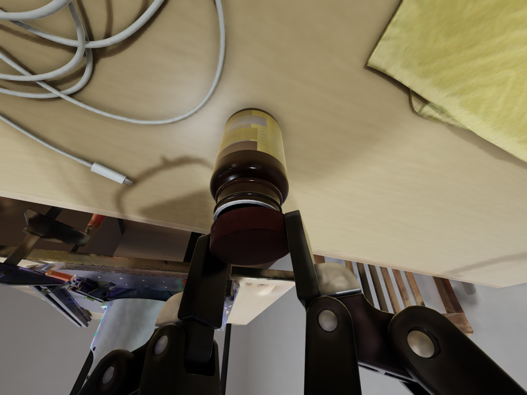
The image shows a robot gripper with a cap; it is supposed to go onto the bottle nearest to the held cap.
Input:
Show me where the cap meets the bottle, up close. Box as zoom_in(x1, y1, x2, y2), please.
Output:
zoom_in(190, 130, 350, 290)
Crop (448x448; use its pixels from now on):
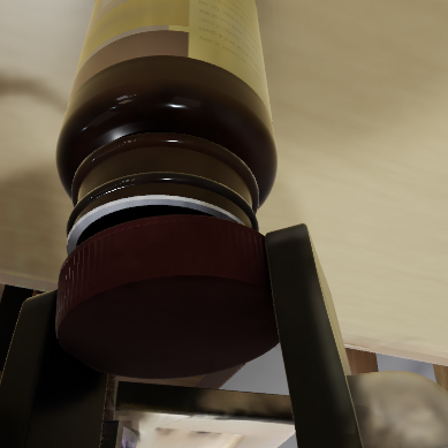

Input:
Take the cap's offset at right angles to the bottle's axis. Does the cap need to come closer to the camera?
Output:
Yes.

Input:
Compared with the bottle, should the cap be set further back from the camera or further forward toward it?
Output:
Further forward

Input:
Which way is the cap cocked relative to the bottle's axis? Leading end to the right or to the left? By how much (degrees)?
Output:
5° left

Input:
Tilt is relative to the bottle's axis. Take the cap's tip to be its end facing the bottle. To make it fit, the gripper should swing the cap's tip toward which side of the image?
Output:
Right

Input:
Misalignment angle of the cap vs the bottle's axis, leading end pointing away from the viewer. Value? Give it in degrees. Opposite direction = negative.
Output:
0

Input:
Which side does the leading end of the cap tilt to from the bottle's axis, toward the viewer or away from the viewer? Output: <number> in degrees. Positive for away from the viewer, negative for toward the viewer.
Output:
0
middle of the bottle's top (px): (163, 259)
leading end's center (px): (173, 282)
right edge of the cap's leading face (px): (281, 278)
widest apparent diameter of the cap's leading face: 225 px
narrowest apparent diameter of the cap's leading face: 117 px
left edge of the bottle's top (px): (65, 255)
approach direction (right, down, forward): [-0.01, -0.75, 0.66]
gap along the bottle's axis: 3.1 mm
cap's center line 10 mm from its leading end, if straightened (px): (171, 332)
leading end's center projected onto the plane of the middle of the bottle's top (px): (174, 267)
